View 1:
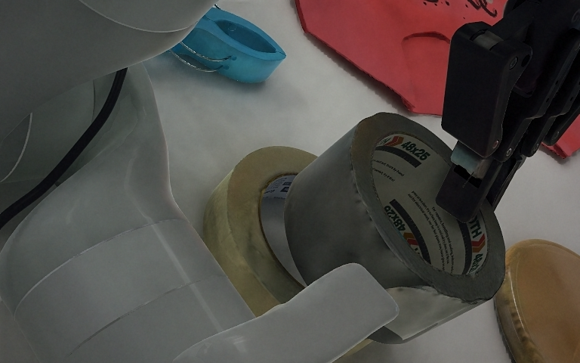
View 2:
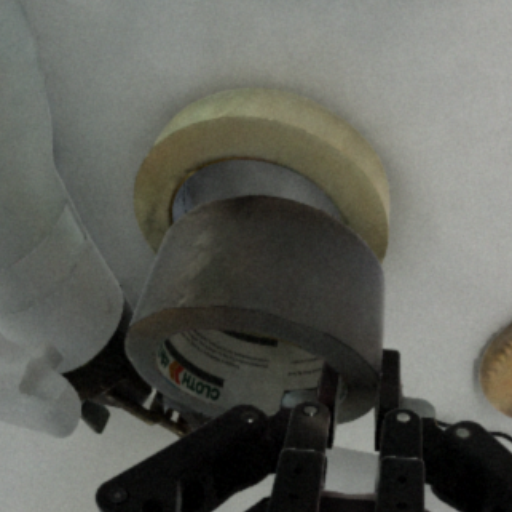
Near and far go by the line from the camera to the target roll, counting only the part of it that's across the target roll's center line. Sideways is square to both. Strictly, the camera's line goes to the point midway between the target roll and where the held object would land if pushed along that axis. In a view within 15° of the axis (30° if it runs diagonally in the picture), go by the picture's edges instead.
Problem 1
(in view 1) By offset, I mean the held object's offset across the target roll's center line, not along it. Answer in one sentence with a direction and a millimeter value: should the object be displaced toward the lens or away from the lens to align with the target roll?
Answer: It should be displaced 2 mm toward the lens.

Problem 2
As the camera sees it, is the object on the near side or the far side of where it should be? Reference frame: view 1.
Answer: the far side

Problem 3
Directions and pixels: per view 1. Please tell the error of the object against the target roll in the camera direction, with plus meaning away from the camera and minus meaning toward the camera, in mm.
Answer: +2 mm

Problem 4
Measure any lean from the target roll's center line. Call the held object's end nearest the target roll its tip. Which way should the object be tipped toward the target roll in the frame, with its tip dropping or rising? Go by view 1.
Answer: dropping

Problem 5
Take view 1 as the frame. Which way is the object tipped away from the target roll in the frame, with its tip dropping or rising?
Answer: rising

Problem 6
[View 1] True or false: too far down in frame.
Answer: True
